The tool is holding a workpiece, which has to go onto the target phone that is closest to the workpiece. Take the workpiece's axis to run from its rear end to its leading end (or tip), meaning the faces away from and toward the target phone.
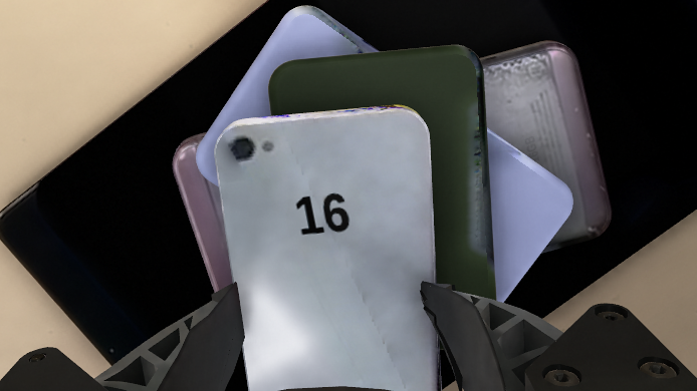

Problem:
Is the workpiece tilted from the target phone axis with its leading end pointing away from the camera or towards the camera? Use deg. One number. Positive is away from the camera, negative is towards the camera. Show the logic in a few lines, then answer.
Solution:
If it were straight, the workpiece would be seen about 19° from end-on
It's seen about 27° from end-on
Its rear end leans 27 - 19 = 8° away from the camera, so its leading end points towards the camera
Answer: -8
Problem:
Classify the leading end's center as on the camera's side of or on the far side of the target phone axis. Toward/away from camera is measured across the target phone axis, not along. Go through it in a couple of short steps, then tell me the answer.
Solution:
Leading end at (336, 292), target phone at (387, 210)
Gap along the axis ≈ 7.2 mm
Pushed straight on, it lands at (336, 285)
Its miss has a component of 64.9 px away from the camera
Scale that way ≈ 3.09 px/mm
Offset = 64.9 / 3.09 = 21.0 mm
Answer: Far side
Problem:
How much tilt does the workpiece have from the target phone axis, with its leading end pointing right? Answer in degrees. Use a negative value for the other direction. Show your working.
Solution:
Leading end at (336, 292)
10 mm back along its center line: (337, 308)
If it were straight, that would be at (337, 304)
The difference has a component of 0.8 px left
At about 3.46 px/mm, that's 0.8 / 3.46 = 0.2 mm
Its rear end leans asin(0.2 / 10) = 1° that way, so its leading end points right
Answer: 1
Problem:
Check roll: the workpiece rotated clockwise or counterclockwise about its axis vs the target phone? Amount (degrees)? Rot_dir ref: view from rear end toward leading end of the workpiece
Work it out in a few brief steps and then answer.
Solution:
Across its leading end, its midline runs from (240, 300) to (433, 284)
Matched to the target phone, that would run from (240, 301) to (433, 284)
So it's rolled about 0°
Answer: 0°
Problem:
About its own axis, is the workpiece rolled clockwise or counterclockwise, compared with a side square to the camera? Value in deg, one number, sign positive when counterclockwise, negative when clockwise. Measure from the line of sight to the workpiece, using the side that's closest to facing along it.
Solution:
4
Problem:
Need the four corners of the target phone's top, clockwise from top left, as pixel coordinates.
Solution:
(265, 63), (482, 43), (500, 346), (298, 365)
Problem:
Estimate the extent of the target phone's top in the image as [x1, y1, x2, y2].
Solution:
[265, 43, 500, 365]
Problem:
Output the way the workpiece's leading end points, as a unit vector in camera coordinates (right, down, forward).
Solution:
[-0.02, -0.27, 0.96]
